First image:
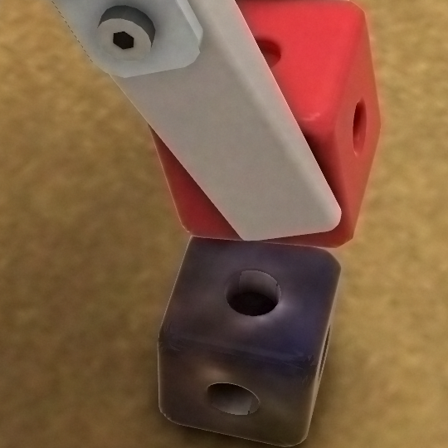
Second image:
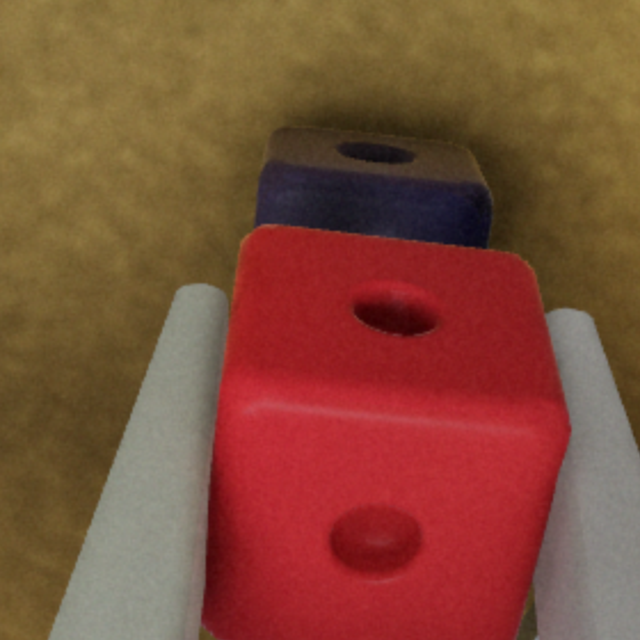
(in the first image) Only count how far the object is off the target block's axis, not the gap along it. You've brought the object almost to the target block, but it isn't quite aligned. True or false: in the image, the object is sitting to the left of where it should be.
False
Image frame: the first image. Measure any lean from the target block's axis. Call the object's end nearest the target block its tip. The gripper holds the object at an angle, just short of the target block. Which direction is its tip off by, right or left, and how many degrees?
Right, 12.5 degrees
